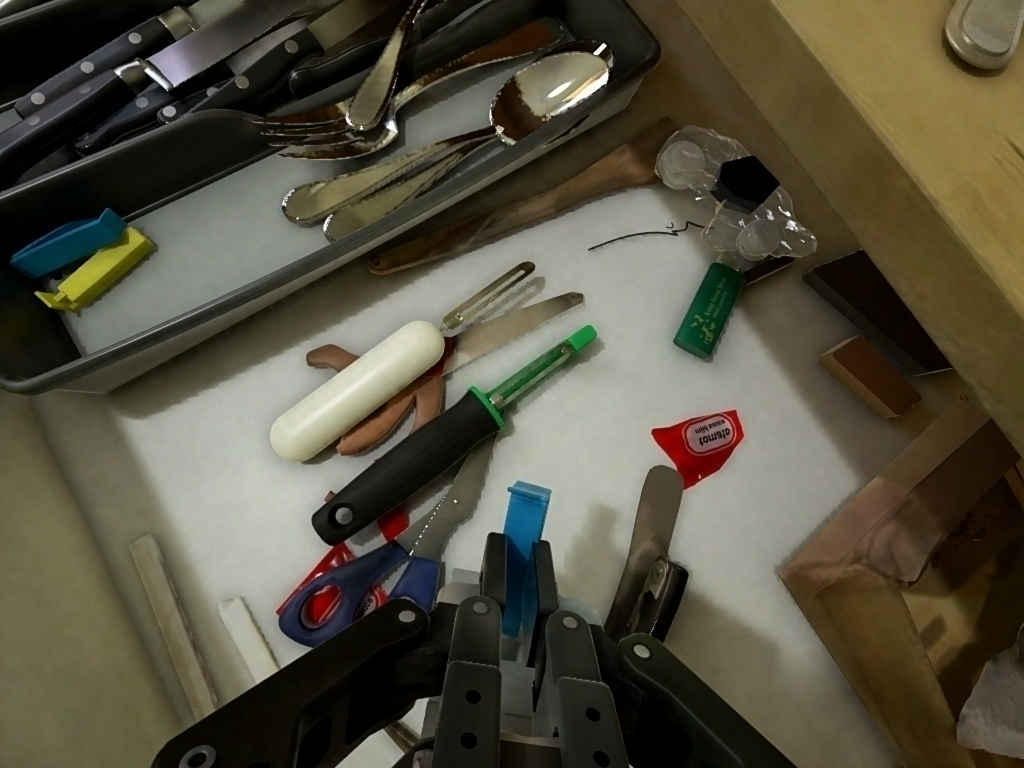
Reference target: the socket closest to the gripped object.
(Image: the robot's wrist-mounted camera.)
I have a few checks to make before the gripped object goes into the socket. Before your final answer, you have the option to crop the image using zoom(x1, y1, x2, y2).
zoom(370, 500, 570, 700)
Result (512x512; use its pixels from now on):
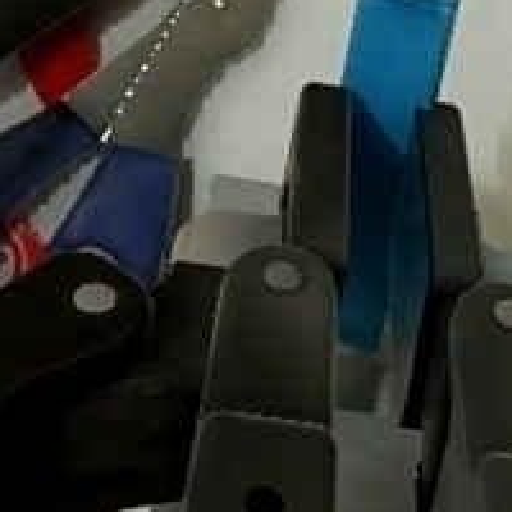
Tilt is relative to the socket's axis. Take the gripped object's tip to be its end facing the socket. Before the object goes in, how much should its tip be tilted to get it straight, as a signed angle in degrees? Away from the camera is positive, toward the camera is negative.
-3.4°
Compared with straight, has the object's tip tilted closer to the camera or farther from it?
Farther from the camera.
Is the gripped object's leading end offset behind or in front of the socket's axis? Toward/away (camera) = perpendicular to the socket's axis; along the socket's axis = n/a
behind
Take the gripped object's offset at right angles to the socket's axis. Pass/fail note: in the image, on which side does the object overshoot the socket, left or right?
Left
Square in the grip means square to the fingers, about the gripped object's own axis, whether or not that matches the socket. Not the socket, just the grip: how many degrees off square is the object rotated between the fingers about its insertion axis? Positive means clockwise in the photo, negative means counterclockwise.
14.1°
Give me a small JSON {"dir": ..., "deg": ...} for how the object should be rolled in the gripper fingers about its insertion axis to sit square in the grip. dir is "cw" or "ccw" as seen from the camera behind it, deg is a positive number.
{"dir": "ccw", "deg": 14.1}
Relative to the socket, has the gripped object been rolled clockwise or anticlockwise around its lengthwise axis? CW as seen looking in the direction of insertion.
clockwise
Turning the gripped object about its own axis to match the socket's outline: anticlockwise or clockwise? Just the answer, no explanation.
anticlockwise
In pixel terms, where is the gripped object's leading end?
(341, 323)
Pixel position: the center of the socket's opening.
(335, 380)
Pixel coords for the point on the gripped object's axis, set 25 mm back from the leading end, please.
(372, 174)
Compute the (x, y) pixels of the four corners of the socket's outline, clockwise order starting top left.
(283, 345), (386, 362), (389, 417), (279, 399)
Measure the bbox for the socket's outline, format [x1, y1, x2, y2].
[279, 345, 389, 417]
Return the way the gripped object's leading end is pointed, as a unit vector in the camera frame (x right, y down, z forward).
[-0.18, 0.96, 0.22]
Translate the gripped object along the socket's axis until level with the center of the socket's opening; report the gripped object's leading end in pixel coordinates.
(332, 361)
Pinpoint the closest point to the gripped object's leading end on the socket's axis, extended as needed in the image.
(343, 341)
